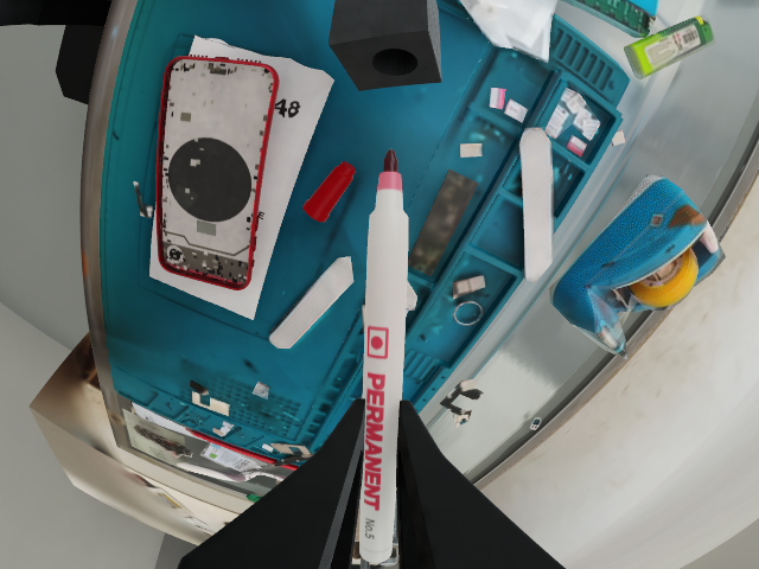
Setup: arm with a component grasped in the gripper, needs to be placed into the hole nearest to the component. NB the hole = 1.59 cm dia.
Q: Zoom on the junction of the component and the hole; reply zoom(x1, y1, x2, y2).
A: zoom(260, 0, 570, 310)
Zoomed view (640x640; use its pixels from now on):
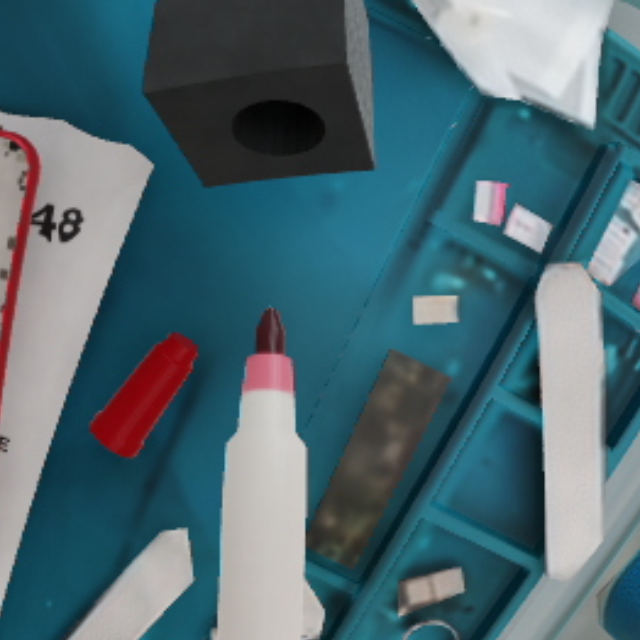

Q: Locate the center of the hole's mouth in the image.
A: (278, 129)

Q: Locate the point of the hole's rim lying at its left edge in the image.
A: (230, 127)

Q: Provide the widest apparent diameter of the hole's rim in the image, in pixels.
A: 95 px

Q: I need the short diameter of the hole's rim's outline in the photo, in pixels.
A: 55 px

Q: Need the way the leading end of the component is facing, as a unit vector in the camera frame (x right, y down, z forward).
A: [0.04, -1.00, -0.02]

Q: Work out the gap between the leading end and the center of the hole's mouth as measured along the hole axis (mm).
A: 35.0 mm

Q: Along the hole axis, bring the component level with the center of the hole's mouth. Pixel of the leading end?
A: (277, 128)

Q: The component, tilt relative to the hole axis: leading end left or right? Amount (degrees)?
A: Left, 0.4°

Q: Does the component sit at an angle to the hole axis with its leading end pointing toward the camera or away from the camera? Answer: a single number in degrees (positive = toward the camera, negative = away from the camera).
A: 4.5

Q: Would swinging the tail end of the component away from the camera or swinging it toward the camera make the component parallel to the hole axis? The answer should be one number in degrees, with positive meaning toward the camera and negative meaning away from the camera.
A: 4.5
